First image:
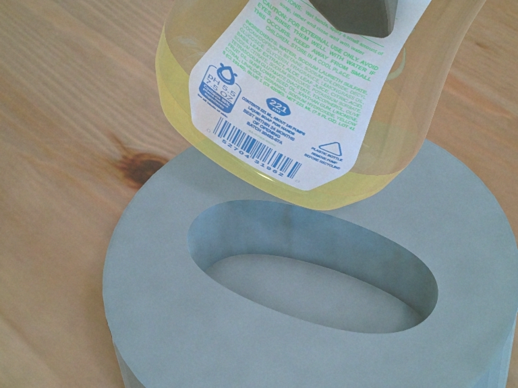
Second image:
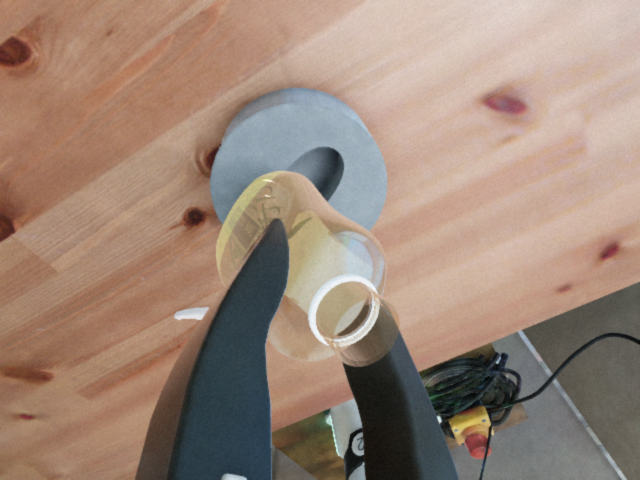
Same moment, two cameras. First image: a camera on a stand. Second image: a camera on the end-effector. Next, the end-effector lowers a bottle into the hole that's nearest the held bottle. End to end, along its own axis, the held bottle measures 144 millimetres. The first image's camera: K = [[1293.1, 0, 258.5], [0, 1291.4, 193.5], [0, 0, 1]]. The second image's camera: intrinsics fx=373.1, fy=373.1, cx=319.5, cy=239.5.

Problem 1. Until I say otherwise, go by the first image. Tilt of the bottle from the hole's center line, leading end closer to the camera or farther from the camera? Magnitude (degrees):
15° farther

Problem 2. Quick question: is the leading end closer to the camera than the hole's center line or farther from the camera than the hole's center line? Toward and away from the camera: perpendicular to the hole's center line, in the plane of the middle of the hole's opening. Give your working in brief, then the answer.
The first image: leading end at [263, 131], hole at [309, 263]
The second image: leading end at [255, 223], hole at [300, 194]
Let g be the gap along the axis, d the offset away from the first image's camera, and s the offset to the right in the first image
s ≈ -10.5 mm
In the first image it looks 38.8 mm out along the axis: 0.6 g + 0.8 d + 0.02 s = 38.8
In the second image it looks -29.9 mm across the axis (right is positive): -0.97 d + 0.23 s = -29.9
Solving: g = 27.2 mm, d = 28.3 mm
So: Farther

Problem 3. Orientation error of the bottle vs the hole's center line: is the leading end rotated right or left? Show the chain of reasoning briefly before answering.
Leading end at [263, 131]
50 mm back along its center line: [317, 41]
If it were straight, that would be at [251, 2]
The difference has a component of 62.6 px right
At about 3.87 px/mm, that's 62.6 / 3.87 = 16.2 mm
Its back end leans asin(16.2 / 50) = 19° that way, so its leading end points left
So: Left

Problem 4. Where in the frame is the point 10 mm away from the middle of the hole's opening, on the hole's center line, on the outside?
[308, 242]

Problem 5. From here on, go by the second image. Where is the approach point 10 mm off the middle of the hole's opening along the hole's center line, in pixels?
[301, 200]

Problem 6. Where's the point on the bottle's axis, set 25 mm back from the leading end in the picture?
[265, 232]

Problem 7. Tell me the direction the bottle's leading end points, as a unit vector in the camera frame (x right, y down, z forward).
[-0.37, -0.26, 0.89]

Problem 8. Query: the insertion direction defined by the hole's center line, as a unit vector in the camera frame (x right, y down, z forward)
[-0.08, -0.55, 0.83]

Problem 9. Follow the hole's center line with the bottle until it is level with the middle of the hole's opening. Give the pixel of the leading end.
[258, 202]

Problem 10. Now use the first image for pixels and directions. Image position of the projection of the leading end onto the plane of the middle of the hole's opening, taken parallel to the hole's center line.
[268, 192]

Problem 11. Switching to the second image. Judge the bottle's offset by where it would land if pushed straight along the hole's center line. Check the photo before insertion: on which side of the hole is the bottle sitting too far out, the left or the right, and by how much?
The left, 29.2 mm

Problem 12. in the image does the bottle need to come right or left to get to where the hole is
right

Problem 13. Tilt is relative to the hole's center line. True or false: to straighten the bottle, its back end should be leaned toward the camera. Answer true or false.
false
